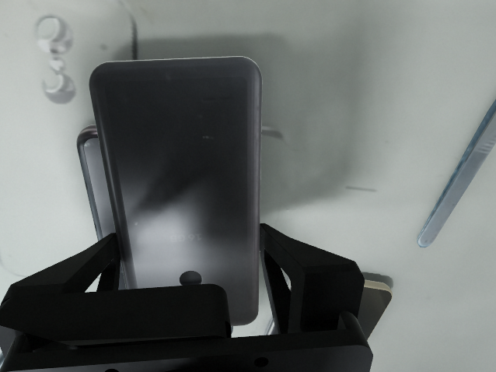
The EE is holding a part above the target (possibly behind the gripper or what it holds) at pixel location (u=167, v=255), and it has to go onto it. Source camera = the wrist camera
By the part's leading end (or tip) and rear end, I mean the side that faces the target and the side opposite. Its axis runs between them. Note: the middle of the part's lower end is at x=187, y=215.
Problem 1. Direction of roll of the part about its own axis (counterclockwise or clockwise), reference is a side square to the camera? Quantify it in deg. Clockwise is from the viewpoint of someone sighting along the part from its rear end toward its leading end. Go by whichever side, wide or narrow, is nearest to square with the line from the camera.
Counterclockwise, 3 deg
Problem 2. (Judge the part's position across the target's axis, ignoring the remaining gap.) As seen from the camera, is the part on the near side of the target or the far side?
near
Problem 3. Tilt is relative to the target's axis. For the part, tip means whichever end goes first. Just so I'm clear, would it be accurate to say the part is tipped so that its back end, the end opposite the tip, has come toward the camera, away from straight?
Yes
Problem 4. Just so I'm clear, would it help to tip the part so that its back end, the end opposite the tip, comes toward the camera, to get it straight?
No
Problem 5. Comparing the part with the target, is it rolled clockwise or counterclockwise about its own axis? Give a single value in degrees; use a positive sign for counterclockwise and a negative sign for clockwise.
0
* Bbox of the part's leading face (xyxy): [85, 53, 262, 330]
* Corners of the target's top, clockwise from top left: x=72, y=132, x=231, y=123, x=232, y=340, x=122, y=350
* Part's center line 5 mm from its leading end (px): x=187, y=220
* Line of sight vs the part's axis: 29 deg
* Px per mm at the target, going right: 1.9
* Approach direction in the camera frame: [-0.09, -0.56, 0.82]
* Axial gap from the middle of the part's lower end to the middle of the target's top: 6.4 mm
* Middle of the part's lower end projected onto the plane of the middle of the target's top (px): x=186, y=208
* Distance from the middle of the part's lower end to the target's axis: 31.6 mm
